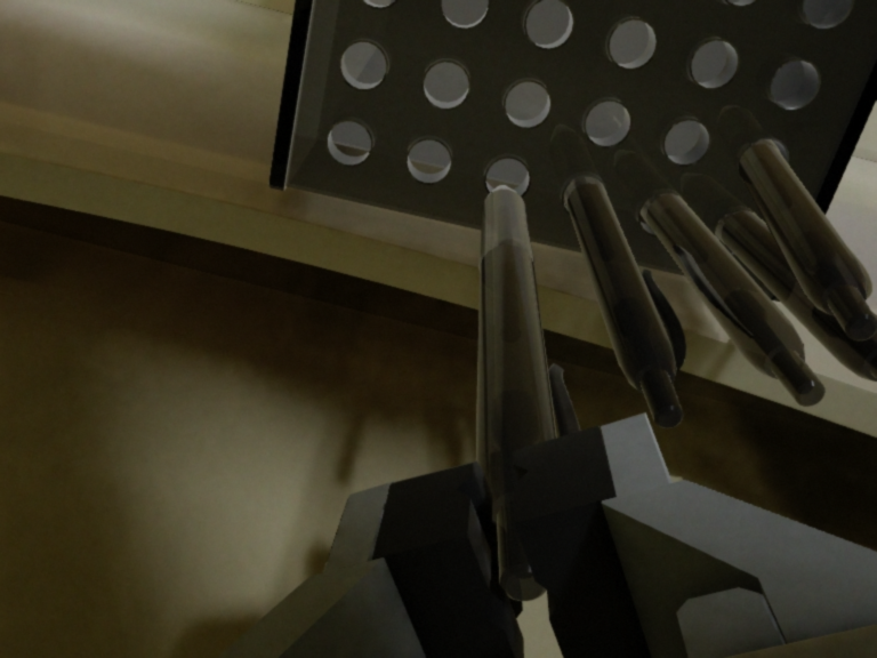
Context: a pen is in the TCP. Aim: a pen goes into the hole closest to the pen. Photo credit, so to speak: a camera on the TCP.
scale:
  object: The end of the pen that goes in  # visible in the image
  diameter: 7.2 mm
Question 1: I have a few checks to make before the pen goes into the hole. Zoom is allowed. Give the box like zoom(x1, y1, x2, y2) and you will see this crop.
zoom(450, 130, 570, 250)
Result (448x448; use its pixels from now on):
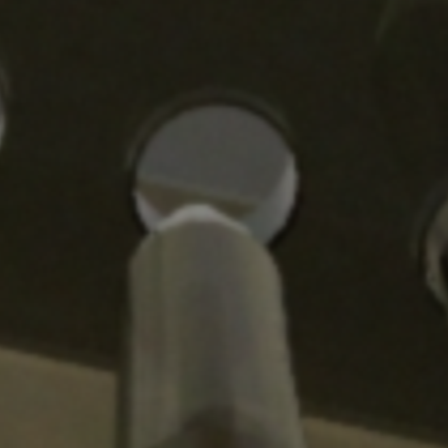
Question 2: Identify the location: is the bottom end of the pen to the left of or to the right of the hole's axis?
Left
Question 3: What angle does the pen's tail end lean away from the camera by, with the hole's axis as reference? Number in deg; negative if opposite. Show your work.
Leading end at (196, 227)
30 mm back along its center line: (204, 369)
If it were straight, that would be at (218, 377)
The difference has a component of 9.7 px nearer to the camera
At about 15.98 px/mm, that's 9.7 / 15.98 = 0.6 mm
Its tail end leans asin(0.6 / 30) = 1° that way, so its leading end points further from the camera
=> -1
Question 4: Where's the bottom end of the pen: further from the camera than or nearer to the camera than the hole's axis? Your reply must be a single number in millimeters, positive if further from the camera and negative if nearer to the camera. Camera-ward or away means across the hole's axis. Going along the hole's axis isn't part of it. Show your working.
Leading end at (196, 227), hole at (215, 185)
Gap along the axis ≈ 2.0 mm
Pushed straight in, it lands at (195, 219)
Its miss has a component of 29.5 px further from the camera
Scale that way ≈ 14.23 px/mm
Offset = 29.5 / 14.23 = 2.1 mm
=> +2.1
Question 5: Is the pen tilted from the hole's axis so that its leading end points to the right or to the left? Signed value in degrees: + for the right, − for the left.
+1
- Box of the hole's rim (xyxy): [135, 107, 295, 263]
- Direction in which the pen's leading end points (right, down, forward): [0.05, -0.43, 0.90]
